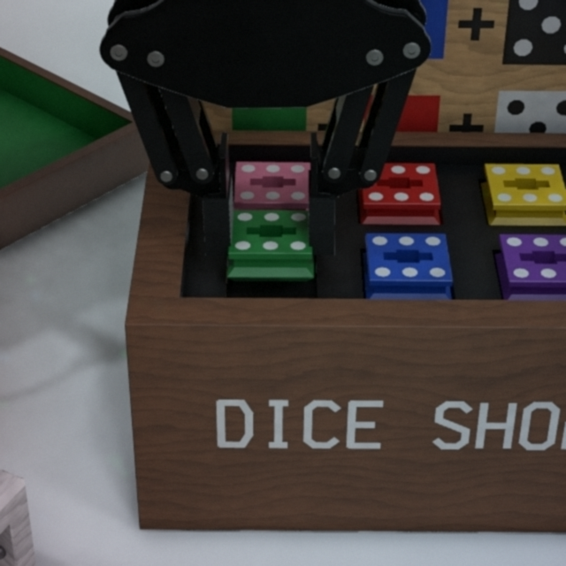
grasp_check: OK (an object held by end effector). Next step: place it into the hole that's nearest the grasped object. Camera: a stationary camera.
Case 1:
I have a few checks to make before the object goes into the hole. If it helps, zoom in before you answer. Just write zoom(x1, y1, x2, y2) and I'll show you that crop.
zoom(200, 190, 380, 370)
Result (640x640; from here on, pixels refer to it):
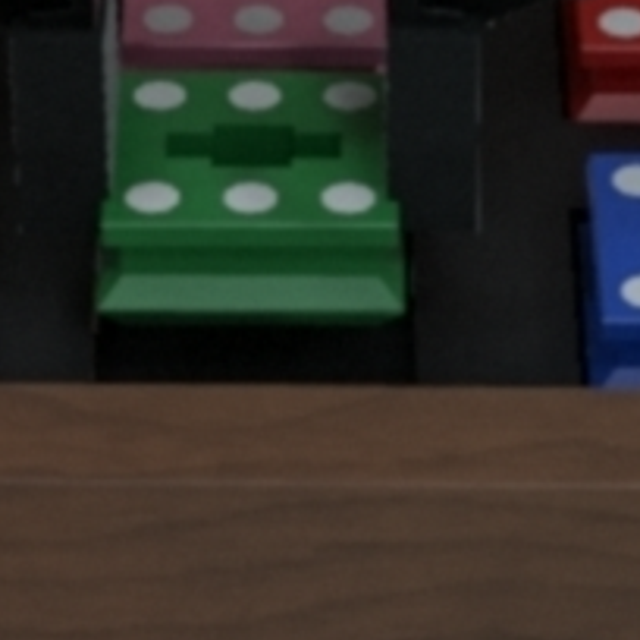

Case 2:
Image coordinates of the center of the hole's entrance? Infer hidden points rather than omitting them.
(254, 298)

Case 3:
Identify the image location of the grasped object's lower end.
(254, 253)

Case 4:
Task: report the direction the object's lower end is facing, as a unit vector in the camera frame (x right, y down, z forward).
[0.01, 0.83, 0.56]

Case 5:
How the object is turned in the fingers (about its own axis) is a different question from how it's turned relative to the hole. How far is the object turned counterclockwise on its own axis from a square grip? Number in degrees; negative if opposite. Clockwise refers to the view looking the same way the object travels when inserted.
0

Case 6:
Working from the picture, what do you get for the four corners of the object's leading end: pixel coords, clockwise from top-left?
(119, 178), (394, 179), (394, 332), (107, 331)

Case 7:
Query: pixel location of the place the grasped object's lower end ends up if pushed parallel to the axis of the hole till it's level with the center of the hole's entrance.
(253, 292)

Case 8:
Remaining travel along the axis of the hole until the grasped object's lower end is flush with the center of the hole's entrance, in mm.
4.1 mm

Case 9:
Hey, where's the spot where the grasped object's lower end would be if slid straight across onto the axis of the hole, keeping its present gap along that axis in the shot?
(254, 259)

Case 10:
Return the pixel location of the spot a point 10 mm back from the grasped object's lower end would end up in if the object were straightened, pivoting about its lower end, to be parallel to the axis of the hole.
(254, 158)

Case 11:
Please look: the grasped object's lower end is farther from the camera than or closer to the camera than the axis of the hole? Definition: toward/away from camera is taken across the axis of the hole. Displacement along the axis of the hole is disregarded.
Farther

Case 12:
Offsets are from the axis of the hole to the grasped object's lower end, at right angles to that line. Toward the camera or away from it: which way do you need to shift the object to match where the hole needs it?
Toward

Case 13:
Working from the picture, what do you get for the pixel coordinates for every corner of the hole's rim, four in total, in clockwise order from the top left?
(98, 203), (413, 206), (418, 397), (87, 394)

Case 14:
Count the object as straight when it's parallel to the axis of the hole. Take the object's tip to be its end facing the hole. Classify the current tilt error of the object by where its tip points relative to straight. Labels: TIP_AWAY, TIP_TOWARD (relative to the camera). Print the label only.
TIP_TOWARD

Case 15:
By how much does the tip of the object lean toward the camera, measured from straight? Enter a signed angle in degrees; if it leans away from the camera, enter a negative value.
3°

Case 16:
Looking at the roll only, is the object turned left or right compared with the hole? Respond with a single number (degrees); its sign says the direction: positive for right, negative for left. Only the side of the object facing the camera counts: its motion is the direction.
-1
